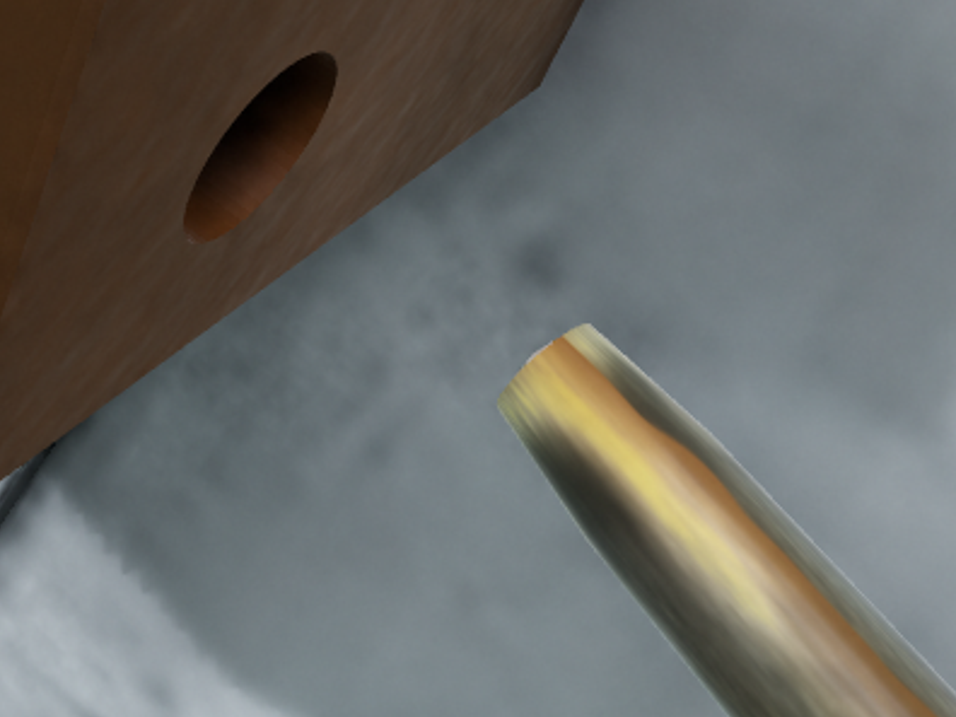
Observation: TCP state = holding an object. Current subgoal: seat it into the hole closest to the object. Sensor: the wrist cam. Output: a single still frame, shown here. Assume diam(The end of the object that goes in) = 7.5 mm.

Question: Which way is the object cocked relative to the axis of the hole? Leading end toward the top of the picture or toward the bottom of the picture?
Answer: up
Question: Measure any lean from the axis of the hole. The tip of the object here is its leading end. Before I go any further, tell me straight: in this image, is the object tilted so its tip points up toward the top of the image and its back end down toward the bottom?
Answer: Yes
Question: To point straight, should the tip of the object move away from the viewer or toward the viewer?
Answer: toward
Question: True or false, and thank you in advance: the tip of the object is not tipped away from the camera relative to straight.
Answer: False
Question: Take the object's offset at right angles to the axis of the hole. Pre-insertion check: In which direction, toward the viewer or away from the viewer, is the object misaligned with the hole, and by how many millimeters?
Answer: Away from the viewer, 7.1 mm
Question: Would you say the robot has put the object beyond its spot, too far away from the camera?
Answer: Yes
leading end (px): (533, 353)
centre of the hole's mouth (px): (262, 148)
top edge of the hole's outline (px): (332, 55)
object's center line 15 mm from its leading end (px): (756, 614)
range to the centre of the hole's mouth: 8.2 cm
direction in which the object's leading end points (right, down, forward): [-0.64, -0.71, 0.31]
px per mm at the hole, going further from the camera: 7.4
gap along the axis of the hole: 13.7 mm
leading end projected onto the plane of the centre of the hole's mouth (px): (299, 179)
